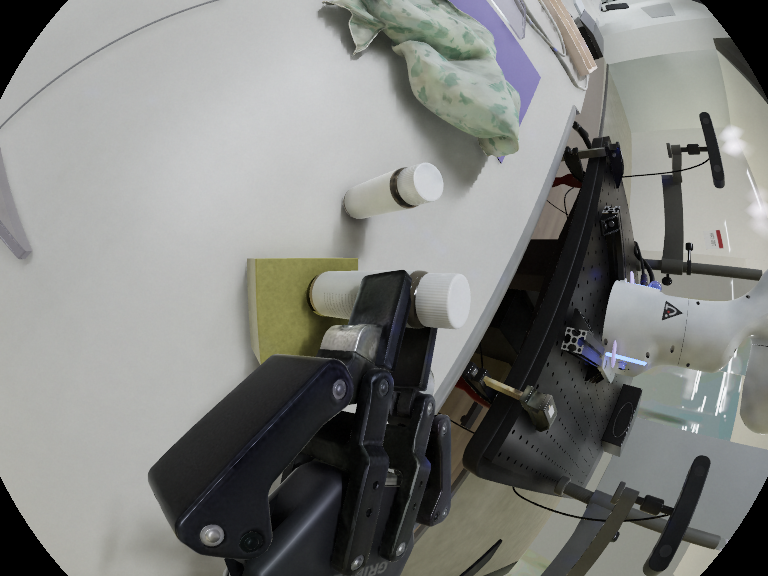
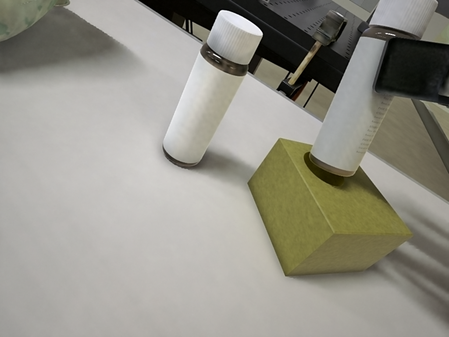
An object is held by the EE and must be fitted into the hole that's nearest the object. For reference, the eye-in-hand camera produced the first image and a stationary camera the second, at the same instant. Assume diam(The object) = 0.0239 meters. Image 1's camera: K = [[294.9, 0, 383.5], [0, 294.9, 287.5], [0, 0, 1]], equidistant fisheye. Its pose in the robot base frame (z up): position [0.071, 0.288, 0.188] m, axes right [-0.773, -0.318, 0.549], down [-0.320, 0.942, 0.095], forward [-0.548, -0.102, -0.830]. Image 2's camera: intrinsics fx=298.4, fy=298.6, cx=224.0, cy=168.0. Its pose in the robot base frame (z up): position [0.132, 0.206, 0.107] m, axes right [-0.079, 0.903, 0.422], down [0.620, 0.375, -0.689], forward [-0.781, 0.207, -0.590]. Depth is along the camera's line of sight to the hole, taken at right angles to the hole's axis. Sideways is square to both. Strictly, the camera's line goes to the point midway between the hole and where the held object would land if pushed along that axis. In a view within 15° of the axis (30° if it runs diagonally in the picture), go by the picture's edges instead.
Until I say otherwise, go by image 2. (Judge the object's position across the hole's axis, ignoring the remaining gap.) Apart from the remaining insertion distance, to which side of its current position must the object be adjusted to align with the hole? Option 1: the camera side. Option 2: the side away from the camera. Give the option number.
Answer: 2
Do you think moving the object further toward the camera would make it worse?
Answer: Yes
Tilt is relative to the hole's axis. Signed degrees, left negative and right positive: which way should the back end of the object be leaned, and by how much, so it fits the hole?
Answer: +16°
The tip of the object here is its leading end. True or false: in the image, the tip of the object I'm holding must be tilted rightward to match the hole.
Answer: False
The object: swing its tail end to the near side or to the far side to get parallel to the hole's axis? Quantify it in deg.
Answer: 8° to the near side
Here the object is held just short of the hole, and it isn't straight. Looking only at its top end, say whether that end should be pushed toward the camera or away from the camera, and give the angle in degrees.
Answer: Toward the camera, 8°
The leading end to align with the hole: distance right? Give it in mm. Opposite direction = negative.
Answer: -1.6
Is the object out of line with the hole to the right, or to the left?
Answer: right
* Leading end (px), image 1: (325, 293)
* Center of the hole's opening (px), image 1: (327, 294)
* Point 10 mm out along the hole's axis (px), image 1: (334, 296)
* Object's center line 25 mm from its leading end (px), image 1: (358, 295)
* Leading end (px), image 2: (330, 166)
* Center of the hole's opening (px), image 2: (324, 168)
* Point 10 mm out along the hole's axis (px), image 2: (336, 154)
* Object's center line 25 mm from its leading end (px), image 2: (352, 119)
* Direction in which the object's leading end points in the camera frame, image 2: [-0.28, 0.88, 0.39]
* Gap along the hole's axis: 4.2 mm
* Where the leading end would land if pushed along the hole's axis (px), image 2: (325, 172)
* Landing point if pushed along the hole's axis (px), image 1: (322, 292)
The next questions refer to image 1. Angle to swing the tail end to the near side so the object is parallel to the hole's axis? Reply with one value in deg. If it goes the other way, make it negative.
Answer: 16
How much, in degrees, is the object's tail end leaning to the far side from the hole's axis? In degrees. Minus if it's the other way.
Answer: 16
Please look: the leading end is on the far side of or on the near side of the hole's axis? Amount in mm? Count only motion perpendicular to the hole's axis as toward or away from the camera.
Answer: 3.1 mm to the near side
